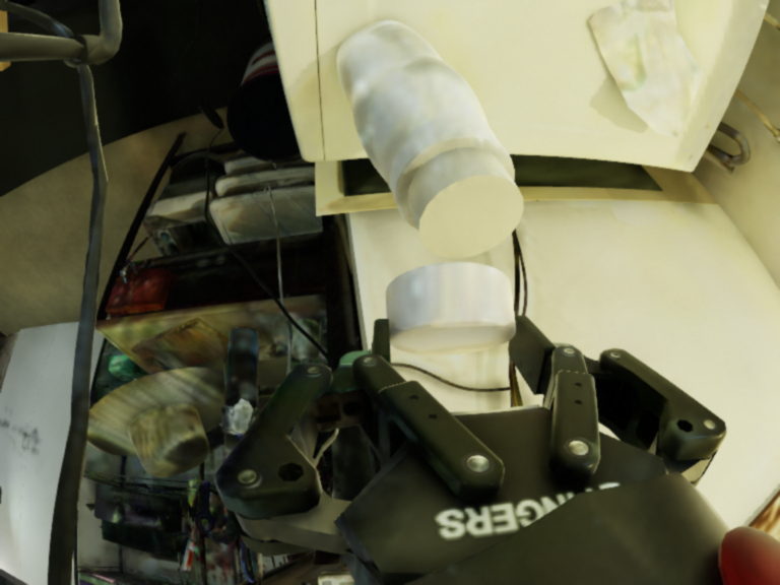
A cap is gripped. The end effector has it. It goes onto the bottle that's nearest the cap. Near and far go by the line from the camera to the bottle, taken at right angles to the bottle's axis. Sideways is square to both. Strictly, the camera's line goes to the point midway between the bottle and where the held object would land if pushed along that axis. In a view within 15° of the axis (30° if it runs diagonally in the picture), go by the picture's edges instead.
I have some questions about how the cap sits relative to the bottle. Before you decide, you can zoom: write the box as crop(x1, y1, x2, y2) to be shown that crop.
crop(320, 150, 570, 400)
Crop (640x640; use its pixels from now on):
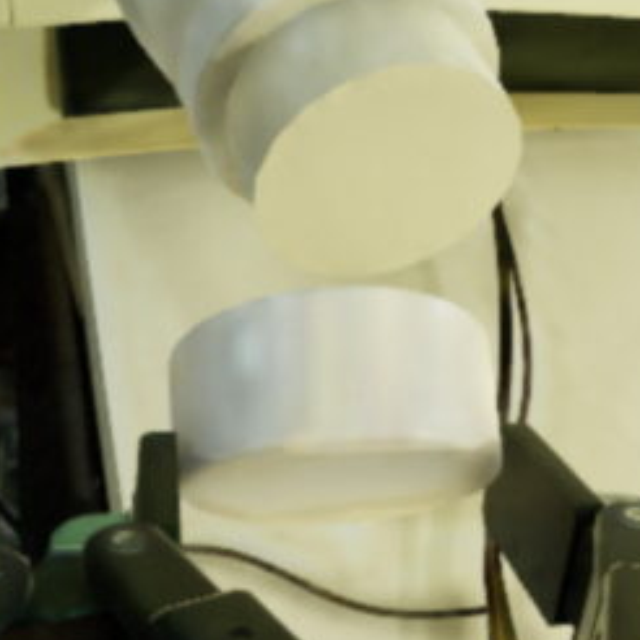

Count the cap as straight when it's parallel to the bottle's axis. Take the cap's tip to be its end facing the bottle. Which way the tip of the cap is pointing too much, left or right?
It points too much to the right.

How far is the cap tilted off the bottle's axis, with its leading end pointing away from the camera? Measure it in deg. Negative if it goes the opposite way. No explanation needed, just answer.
-8

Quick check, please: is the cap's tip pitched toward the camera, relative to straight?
Yes

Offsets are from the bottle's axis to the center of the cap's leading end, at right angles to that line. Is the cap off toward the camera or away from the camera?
away from the camera

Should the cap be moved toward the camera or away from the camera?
toward the camera
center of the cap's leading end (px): [328, 356]
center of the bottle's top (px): [393, 180]
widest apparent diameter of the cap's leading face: 318 px
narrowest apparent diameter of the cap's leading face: 127 px
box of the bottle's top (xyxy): [254, 64, 522, 276]
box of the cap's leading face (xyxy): [168, 281, 486, 411]
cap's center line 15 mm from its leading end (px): [334, 430]
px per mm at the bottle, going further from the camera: 3.5
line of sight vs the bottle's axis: 48°
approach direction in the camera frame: [-0.18, -0.80, 0.58]

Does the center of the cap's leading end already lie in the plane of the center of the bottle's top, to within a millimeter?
no
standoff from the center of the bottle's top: 22.0 mm
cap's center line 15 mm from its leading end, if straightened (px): [350, 421]
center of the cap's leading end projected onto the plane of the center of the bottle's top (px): [299, 272]
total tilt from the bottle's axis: 16°
